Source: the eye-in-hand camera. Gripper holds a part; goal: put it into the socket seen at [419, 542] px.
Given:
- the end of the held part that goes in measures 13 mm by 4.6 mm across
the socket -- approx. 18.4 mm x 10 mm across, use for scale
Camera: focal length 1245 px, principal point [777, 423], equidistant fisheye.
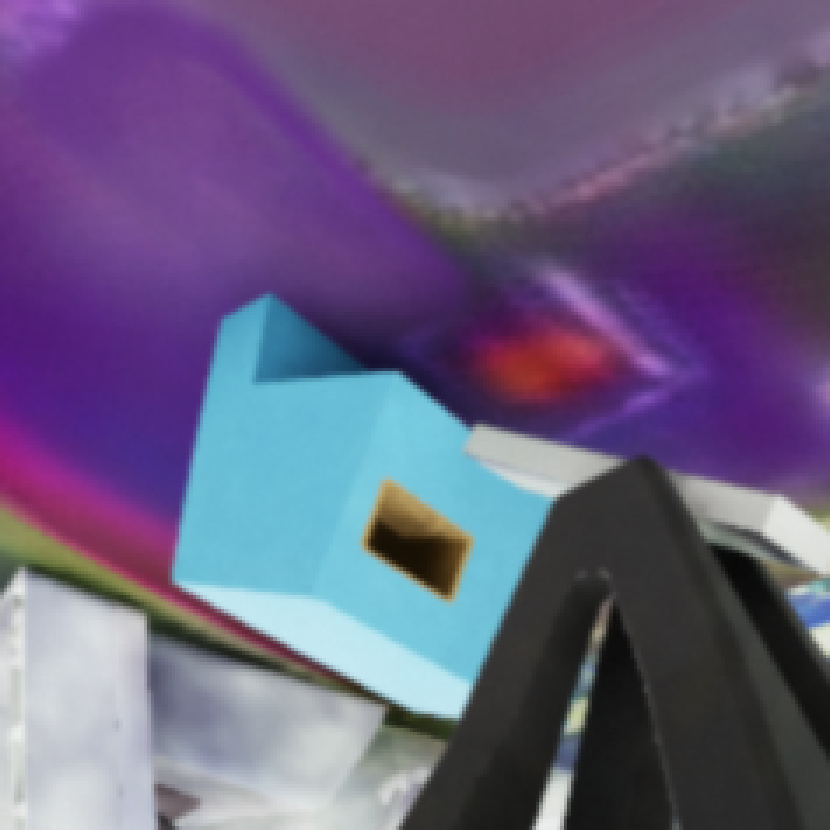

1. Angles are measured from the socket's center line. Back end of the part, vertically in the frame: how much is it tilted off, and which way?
10°, down

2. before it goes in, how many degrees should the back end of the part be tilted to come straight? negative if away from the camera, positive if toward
-10°

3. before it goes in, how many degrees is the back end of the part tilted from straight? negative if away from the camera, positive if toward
+10°

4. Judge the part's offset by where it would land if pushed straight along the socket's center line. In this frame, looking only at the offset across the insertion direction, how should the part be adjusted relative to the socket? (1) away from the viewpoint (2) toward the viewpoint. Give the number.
2

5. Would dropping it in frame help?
Yes

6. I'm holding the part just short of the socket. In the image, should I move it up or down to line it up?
down
